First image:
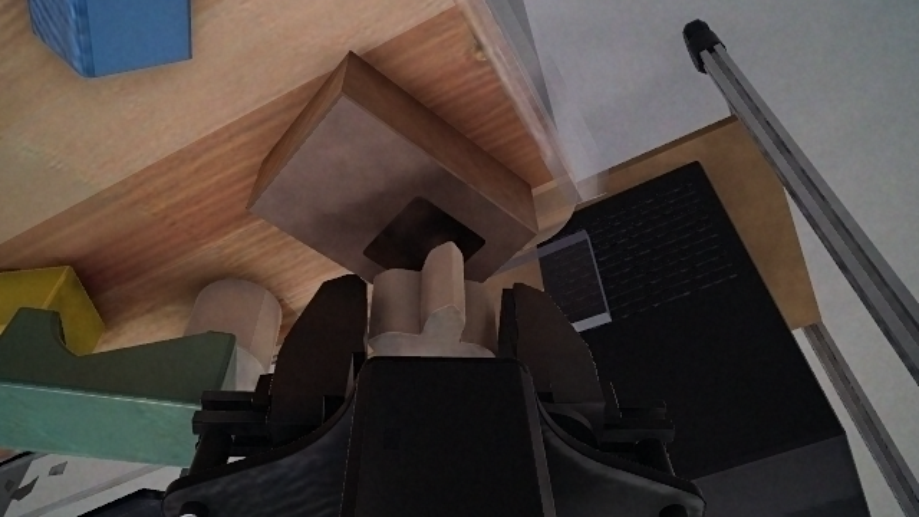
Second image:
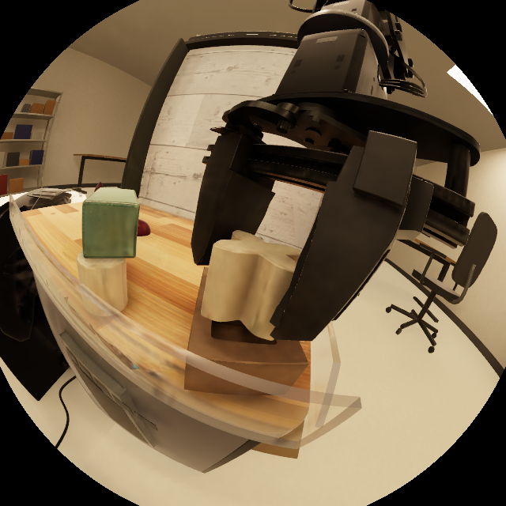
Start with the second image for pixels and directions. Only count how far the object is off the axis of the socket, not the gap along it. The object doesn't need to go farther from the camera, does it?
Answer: Yes, it does.

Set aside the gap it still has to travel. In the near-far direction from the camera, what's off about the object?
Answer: It's too near the camera.

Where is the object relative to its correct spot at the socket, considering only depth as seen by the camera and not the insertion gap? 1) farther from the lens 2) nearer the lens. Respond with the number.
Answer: 2

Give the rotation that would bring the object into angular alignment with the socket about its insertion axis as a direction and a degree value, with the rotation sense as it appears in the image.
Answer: anticlockwise 20 deg

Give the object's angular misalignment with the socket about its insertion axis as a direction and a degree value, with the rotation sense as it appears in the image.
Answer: clockwise 20 deg

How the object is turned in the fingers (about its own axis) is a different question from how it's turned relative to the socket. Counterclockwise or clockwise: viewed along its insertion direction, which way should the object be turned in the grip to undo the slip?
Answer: It should be turned clockwise in the grip.

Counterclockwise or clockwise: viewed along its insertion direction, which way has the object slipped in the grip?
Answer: It has slipped counterclockwise in the grip.

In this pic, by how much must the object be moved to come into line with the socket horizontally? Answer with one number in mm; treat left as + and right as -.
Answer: -0.7 mm

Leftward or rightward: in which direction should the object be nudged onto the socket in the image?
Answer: Rightward

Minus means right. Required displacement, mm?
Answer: -0.7 mm
